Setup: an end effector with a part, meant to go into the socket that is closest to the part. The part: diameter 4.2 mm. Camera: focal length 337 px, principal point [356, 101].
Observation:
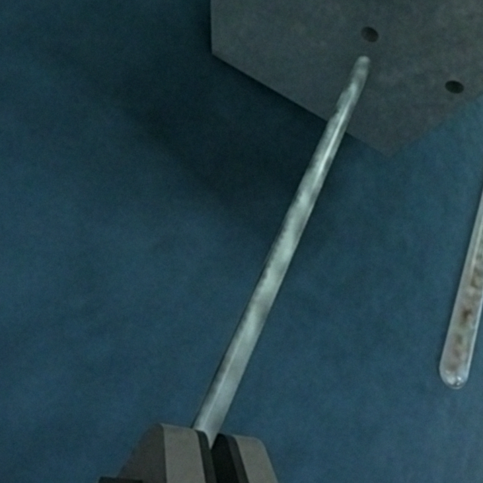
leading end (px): [365, 59]
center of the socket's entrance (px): [369, 34]
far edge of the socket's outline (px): [366, 40]
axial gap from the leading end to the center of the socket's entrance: 7.5 mm
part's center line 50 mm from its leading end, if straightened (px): [268, 237]
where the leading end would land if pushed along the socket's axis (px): [375, 41]

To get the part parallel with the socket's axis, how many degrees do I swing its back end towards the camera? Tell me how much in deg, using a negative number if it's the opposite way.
1

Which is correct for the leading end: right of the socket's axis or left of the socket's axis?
right

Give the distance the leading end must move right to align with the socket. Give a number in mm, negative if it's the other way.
-2.4
